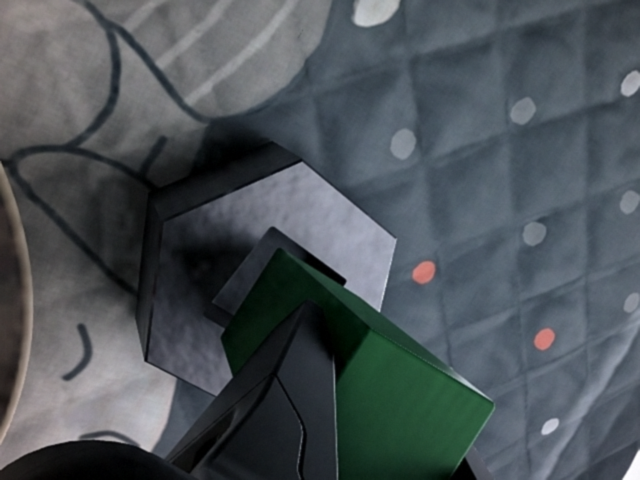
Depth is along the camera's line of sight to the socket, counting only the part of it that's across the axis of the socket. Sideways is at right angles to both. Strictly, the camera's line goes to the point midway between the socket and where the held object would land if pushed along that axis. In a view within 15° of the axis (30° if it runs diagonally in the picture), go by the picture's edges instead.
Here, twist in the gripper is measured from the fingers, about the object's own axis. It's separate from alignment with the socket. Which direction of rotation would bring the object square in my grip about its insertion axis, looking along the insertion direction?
Clockwise
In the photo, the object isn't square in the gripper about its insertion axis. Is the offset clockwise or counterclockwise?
Counterclockwise
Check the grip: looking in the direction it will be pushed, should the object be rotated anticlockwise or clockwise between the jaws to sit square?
It should be rotated clockwise between the jaws.
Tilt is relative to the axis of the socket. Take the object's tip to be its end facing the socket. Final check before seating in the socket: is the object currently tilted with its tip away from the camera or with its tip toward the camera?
It is tilted with its tip 12° away from the camera.
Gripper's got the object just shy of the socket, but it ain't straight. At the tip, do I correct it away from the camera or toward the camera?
Toward
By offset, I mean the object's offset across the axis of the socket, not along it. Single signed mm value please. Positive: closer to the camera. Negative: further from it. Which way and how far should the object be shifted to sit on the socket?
3.8
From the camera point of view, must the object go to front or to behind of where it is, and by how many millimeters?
To front, 3.8 mm
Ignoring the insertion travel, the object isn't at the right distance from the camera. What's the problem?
It's too far from the camera.
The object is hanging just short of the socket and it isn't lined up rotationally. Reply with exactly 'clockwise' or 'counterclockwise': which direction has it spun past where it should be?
counterclockwise
